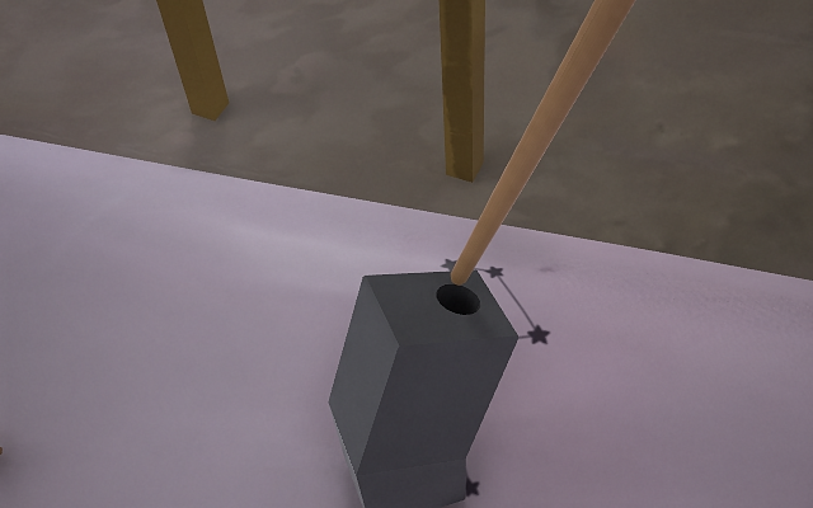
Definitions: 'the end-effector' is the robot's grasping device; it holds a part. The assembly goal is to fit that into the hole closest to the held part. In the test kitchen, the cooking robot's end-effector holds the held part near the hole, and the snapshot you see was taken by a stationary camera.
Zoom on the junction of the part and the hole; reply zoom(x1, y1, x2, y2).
zoom(400, 170, 570, 340)
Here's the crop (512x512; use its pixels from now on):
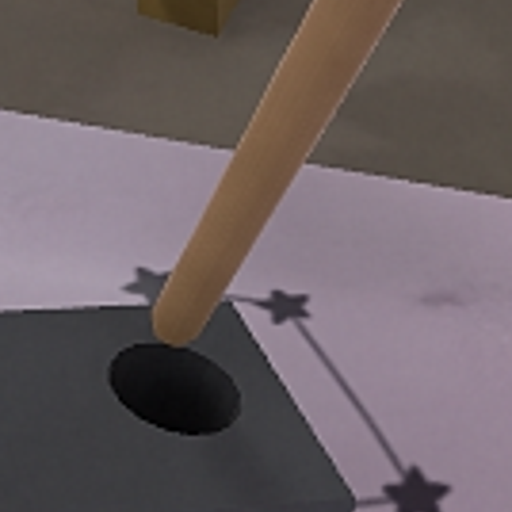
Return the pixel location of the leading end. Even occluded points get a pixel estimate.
(170, 331)
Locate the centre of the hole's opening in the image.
(175, 388)
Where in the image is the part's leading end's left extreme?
(146, 320)
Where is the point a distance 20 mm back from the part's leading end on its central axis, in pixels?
(273, 149)
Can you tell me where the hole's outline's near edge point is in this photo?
(160, 429)
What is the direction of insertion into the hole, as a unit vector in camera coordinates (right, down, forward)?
[-0.24, 0.78, 0.58]
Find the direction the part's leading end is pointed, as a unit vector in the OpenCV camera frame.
[-0.32, 0.66, 0.68]
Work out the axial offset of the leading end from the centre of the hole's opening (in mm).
2 mm
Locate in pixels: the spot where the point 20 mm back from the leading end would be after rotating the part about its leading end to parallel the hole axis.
(247, 117)
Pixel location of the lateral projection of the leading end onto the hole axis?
(181, 370)
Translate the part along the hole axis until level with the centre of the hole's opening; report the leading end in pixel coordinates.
(163, 349)
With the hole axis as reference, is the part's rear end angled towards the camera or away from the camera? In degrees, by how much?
Towards, 6.9°
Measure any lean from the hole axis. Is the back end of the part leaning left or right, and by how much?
Right, 7.1°
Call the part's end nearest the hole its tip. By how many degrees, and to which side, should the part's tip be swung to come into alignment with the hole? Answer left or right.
7.1 degrees, right
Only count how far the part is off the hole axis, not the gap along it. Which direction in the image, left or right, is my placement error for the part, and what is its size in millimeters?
Left, 2 mm
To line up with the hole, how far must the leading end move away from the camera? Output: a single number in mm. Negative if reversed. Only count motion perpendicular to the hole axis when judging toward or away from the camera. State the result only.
-4
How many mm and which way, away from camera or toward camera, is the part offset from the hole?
4 mm away from the camera.
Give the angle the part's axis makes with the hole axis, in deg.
9.8°
